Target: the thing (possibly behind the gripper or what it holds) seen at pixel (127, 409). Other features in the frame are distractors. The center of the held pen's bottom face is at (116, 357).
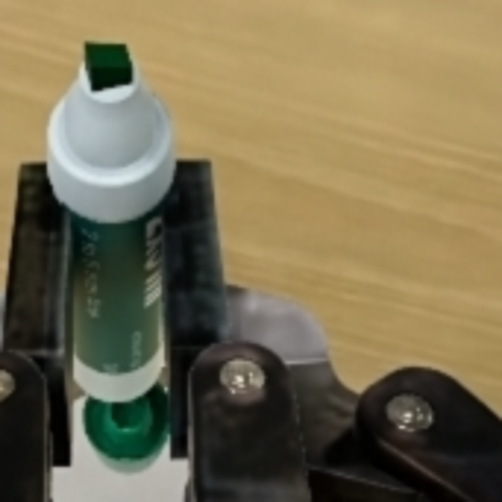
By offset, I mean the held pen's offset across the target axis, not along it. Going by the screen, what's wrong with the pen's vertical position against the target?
It's high
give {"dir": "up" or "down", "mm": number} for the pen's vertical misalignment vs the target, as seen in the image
{"dir": "up", "mm": 6.8}
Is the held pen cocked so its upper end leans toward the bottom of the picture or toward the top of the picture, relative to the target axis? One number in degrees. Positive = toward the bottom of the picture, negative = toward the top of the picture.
-3
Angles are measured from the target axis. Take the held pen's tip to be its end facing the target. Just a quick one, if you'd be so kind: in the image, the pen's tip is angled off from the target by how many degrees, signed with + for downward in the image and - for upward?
+3°
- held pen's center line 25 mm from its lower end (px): (115, 313)
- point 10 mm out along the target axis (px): (127, 397)
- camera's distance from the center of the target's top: 25.6 cm
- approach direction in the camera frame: [-0.06, 0.45, 0.89]
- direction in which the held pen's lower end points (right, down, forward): [-0.06, 0.49, 0.87]
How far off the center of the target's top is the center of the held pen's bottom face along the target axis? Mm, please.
Can't tell exactly from nearly end-on: about 2 to 28 mm. A side view would settle it.
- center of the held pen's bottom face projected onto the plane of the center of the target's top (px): (117, 376)
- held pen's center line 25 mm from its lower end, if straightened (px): (115, 319)
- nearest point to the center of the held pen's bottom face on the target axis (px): (127, 392)
